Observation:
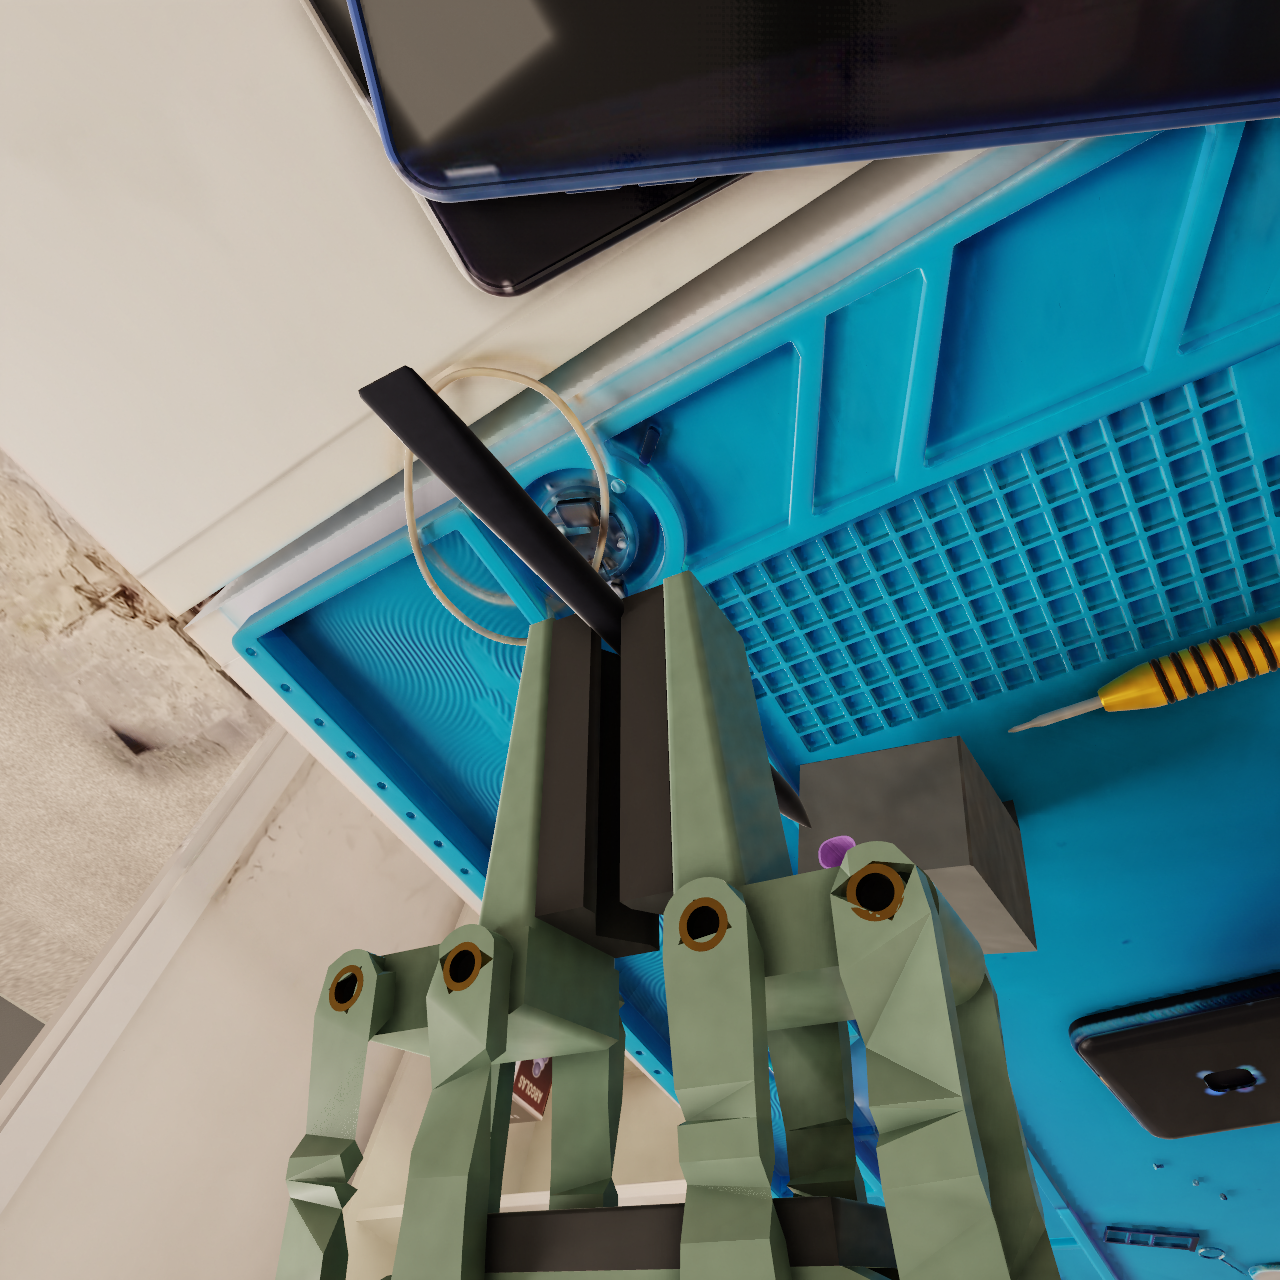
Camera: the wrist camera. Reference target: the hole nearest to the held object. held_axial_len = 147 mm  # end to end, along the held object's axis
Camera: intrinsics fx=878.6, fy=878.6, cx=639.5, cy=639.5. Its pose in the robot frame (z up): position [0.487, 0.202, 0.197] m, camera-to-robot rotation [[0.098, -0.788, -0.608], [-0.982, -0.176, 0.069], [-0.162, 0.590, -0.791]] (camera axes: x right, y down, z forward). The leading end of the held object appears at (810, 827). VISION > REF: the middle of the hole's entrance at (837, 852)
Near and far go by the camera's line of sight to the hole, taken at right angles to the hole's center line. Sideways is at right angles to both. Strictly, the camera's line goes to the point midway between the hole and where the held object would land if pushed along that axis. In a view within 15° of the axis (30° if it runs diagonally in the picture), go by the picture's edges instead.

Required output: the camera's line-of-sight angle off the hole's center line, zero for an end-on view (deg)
33°
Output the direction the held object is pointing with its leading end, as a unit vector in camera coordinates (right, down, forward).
[0.48, 0.51, 0.71]
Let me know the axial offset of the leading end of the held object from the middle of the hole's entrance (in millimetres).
11 mm
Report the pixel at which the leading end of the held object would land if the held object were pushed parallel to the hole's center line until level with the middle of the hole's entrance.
(829, 846)
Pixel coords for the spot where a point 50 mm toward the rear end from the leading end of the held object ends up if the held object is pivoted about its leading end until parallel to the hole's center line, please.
(707, 722)
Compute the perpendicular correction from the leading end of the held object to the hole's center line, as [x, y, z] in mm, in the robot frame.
[0.7, -1.8, 2.0]
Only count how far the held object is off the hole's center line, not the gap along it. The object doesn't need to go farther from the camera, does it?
No, it doesn't.
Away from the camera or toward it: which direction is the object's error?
Away from the camera.
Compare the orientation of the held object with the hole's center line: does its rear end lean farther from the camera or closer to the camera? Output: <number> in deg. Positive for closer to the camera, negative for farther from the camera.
6
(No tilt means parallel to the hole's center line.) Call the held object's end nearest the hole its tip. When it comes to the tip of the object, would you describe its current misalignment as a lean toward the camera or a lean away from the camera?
Away
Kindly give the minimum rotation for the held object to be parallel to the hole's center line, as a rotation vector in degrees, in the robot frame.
[-4, 4, 4]
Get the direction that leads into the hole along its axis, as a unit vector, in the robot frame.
[-0.77, -0.58, -0.26]
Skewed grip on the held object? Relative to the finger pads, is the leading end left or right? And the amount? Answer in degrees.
0°
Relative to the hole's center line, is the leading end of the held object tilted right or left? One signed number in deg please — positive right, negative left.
0
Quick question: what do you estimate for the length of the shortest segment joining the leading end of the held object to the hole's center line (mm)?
3 mm
